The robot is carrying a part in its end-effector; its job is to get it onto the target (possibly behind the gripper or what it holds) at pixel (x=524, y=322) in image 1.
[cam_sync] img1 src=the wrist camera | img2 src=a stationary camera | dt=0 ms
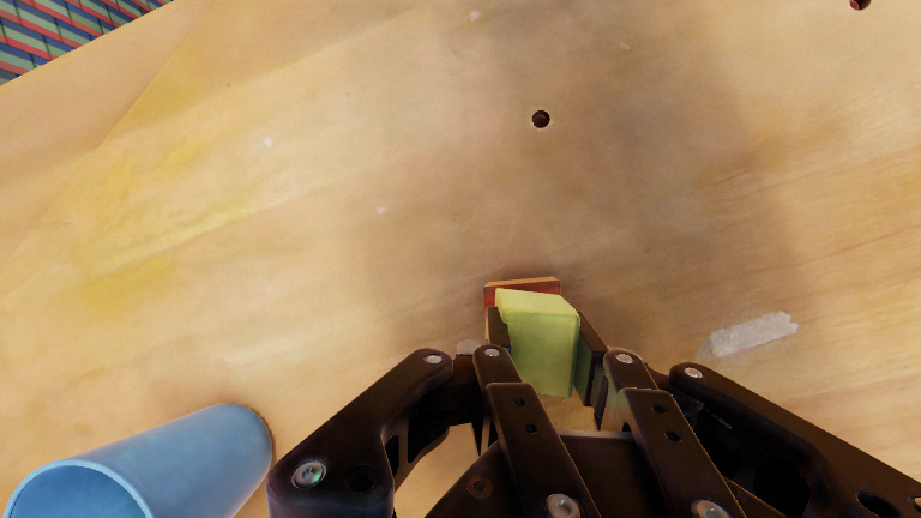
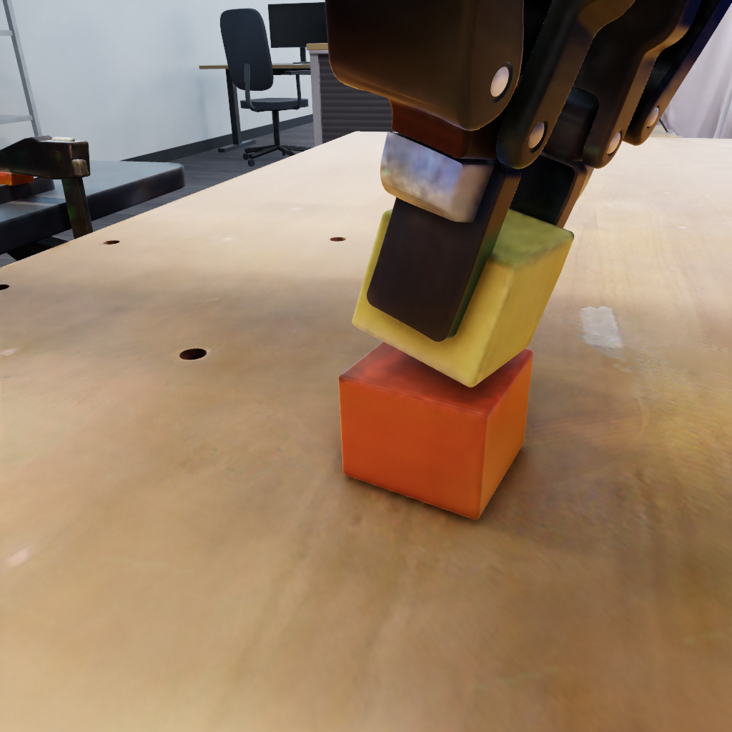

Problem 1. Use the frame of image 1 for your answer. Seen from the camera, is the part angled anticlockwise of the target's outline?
No

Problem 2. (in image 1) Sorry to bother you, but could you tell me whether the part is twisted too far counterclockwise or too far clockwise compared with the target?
Clockwise

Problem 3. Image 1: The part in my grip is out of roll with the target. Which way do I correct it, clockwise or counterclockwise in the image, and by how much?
Counterclockwise, by 9°.

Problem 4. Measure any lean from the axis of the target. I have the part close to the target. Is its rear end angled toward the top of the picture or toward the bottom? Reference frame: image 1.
Bottom

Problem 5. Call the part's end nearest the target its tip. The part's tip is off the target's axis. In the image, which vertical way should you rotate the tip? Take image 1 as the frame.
Down

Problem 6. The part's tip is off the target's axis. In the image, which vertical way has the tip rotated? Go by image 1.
Up

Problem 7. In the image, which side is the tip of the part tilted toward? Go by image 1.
Left

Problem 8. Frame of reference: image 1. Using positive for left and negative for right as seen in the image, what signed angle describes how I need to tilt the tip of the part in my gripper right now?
-2°
